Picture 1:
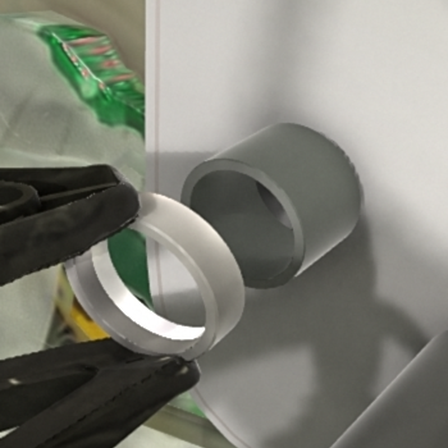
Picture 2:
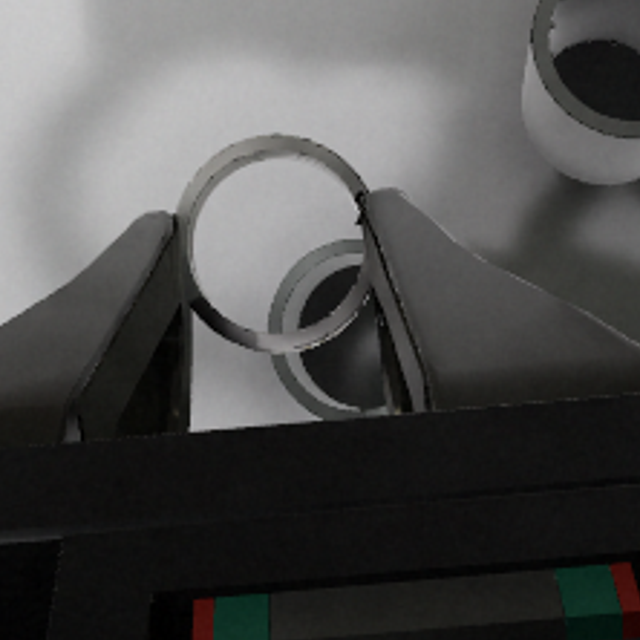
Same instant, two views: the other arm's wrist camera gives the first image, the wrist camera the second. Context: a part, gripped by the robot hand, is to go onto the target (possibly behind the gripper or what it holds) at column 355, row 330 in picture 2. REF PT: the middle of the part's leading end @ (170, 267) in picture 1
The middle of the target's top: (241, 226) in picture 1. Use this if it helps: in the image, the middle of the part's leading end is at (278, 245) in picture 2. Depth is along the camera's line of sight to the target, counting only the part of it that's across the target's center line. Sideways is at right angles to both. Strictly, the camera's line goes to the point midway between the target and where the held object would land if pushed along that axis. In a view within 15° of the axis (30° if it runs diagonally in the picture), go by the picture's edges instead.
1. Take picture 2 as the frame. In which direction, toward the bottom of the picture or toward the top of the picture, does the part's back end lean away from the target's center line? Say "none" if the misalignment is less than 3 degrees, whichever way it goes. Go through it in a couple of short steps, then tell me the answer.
Leading end at (278, 245)
10 mm back along its center line: (274, 238)
If it were straight, that would be at (269, 238)
The difference has a component of 0.5 px toward the top of the picture
At about 8.41 px/mm, that's 0.5 / 8.41 = 0.1 mm
Its back end leans asin(0.1 / 10) = 1° that way, so its leading end points toward the bottom of the picture
Answer: none

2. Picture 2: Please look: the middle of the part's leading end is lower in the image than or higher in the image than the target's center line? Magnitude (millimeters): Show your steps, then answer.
Leading end at (278, 245), target at (355, 330)
Gap along the axis ≈ 32.0 mm
Pushed straight on, it lands at (304, 264)
Its miss has a component of 66.9 px toward the top of the picture
Scale that way ≈ 7.13 px/mm
Offset = 66.9 / 7.13 = 9.4 mm
Answer: Higher, 9.4 mm

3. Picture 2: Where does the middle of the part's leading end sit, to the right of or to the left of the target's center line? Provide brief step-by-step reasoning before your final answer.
Leading end at (278, 245), target at (355, 330)
Gap along the axis ≈ 32.0 mm
Pushed straight on, it lands at (304, 264)
Its miss has a component of 51.1 px to the left
Scale that way ≈ 6.81 px/mm
Offset = 51.1 / 6.81 = 7.5 mm
Answer: Left

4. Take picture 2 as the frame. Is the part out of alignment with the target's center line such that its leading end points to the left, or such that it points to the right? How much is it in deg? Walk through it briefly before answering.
Leading end at (278, 245)
10 mm back along its center line: (274, 238)
If it were straight, that would be at (269, 238)
The difference has a component of 5.7 px to the right
At about 8.11 px/mm, that's 5.7 / 8.11 = 0.7 mm
Its back end leans asin(0.7 / 10) = 4° that way, so its leading end points to the left
Answer: Left, 4 degrees
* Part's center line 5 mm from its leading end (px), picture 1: (151, 282)
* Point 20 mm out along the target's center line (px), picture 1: (175, 270)
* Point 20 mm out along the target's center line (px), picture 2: (345, 325)
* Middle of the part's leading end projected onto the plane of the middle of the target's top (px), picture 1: (280, 195)

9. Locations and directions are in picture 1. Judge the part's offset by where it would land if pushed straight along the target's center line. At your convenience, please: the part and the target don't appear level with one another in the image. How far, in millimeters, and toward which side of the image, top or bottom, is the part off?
Toward the top, 0.8 mm
